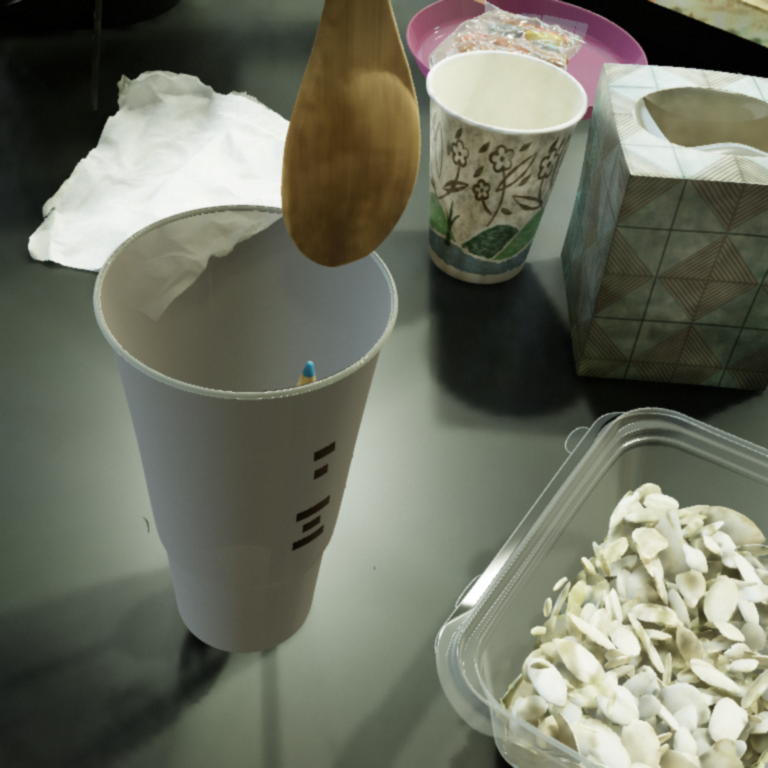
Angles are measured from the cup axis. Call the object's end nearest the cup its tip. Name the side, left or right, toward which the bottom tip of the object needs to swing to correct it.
left

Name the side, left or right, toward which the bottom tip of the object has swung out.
right

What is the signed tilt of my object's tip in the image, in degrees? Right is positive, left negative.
4°

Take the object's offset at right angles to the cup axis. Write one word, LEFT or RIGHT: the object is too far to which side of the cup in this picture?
RIGHT

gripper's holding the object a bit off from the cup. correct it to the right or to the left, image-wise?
to the left

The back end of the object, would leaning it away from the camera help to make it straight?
Yes

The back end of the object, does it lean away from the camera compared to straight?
No

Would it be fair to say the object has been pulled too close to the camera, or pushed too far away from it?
pushed

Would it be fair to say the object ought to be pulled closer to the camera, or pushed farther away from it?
pulled

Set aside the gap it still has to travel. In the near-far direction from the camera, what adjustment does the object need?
Move it nearer the camera.
